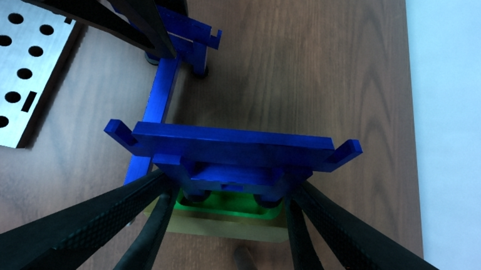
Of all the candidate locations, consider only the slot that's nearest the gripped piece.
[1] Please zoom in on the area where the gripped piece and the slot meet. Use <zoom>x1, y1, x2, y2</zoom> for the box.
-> <zoom>140, 60, 320, 240</zoom>
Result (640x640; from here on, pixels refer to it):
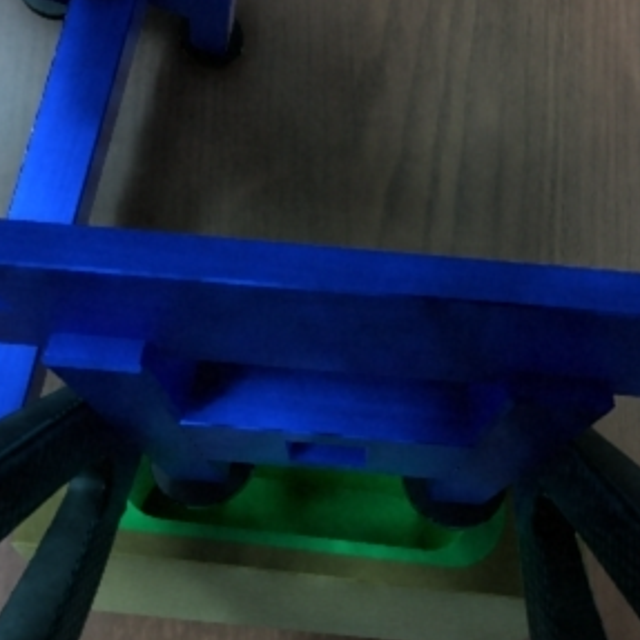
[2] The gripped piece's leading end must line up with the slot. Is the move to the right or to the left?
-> left
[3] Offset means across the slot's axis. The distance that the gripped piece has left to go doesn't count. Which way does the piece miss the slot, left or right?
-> right
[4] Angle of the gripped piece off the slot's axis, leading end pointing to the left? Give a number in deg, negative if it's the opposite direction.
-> -5
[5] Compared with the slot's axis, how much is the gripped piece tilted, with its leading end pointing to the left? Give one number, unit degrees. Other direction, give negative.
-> -5
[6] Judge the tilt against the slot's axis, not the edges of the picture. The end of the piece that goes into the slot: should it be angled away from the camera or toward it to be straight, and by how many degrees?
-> Toward the camera, 12°
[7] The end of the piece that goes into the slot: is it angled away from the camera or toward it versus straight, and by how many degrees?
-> Away from the camera, 12°
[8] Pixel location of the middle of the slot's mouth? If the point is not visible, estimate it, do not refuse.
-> [303, 474]
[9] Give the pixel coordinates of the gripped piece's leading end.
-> [329, 464]
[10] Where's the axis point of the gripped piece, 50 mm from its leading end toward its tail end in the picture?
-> [331, 381]
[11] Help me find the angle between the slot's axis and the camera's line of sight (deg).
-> 22°
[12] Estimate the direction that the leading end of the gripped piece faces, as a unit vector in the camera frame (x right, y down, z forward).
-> [-0.05, 0.53, 0.85]
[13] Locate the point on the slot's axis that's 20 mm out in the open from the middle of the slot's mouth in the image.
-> [315, 435]
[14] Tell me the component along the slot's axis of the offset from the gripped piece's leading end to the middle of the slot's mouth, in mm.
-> 6.8 mm
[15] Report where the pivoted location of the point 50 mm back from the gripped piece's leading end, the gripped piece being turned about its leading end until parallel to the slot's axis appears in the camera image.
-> [381, 330]
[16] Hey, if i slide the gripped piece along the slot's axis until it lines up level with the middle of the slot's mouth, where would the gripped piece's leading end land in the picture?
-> [324, 476]
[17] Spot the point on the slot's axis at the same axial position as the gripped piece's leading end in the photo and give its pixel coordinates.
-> [307, 462]
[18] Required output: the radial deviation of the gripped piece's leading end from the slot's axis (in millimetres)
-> 4.8 mm
